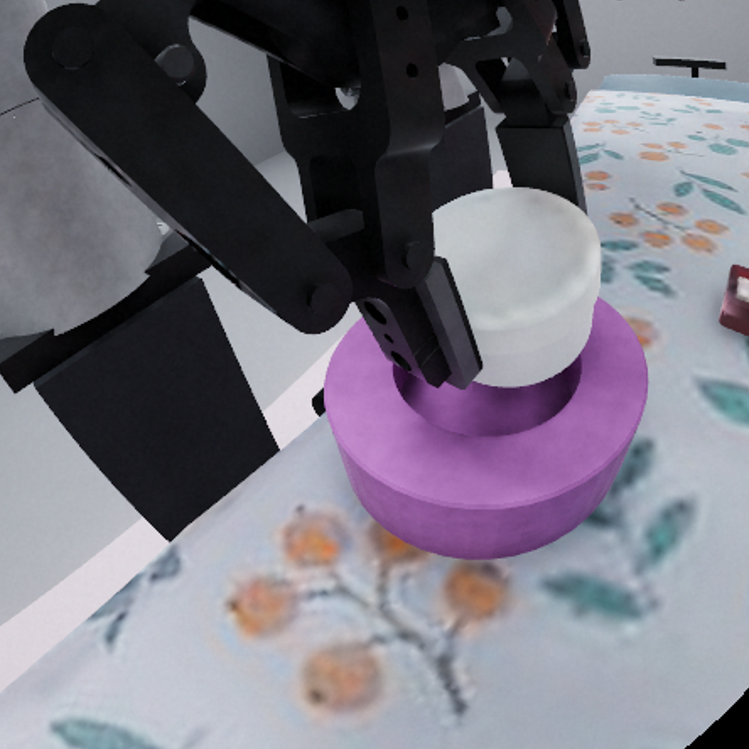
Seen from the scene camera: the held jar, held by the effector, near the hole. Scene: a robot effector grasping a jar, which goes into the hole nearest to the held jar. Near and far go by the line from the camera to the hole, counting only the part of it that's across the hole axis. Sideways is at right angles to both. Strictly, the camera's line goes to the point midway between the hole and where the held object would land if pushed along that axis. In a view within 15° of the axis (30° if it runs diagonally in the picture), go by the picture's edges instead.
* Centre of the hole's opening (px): (486, 356)
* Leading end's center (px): (510, 317)
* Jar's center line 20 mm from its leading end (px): (502, 269)
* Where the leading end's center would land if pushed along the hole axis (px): (510, 335)
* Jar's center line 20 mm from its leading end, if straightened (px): (510, 260)
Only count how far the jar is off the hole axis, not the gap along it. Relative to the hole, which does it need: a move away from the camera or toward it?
toward
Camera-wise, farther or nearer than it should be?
Farther
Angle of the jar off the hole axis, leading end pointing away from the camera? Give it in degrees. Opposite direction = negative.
10.6
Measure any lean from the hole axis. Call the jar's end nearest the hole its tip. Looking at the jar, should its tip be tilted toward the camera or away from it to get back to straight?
toward
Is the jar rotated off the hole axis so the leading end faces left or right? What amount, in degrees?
6.6° right
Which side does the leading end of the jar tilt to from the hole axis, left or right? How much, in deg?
6.6° right
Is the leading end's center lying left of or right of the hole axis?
Right
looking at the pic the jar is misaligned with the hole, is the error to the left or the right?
to the right
